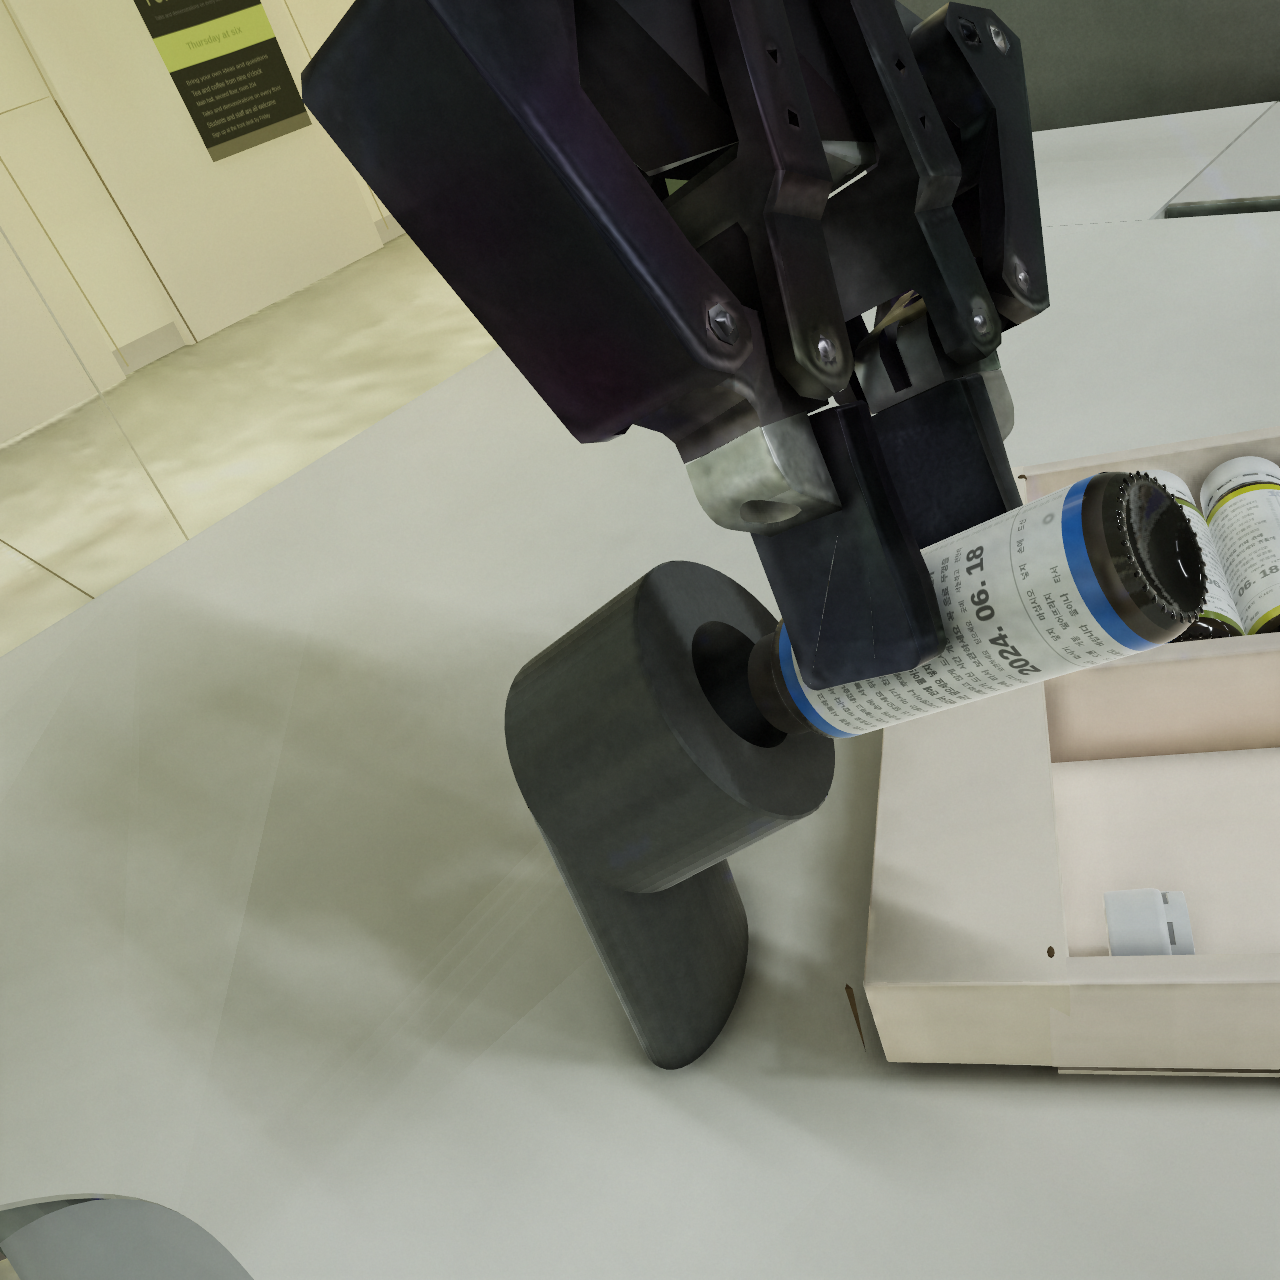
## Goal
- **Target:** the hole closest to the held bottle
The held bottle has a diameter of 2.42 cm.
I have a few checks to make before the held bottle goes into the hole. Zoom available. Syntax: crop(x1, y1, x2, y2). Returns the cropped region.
crop(590, 240, 1280, 930)
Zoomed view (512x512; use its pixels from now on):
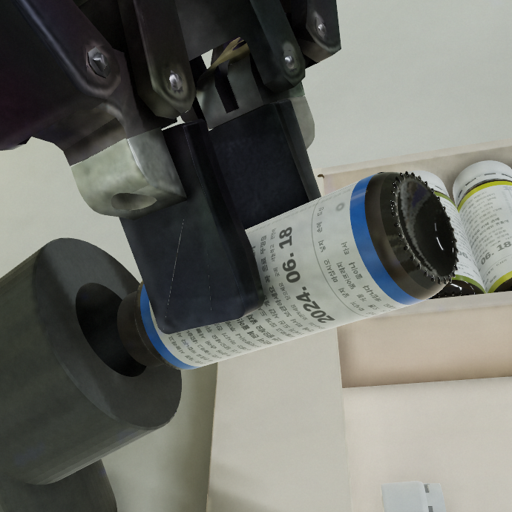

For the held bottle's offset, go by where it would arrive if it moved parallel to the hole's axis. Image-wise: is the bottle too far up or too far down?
Too far down

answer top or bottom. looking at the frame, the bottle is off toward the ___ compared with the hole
bottom

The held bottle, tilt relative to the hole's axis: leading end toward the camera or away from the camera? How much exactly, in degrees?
Away, 15°

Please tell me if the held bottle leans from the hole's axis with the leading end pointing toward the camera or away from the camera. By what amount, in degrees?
Away, 15°
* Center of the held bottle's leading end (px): (145, 329)
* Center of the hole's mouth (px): (112, 328)
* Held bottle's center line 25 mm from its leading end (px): (227, 299)
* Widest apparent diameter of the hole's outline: 106 px
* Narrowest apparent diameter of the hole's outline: 54 px
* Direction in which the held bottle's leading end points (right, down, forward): [-0.60, 0.28, 0.75]
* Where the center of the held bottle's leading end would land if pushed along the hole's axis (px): (122, 343)
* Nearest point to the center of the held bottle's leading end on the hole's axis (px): (136, 314)
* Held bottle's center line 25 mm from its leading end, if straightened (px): (231, 276)
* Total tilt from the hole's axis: 17°
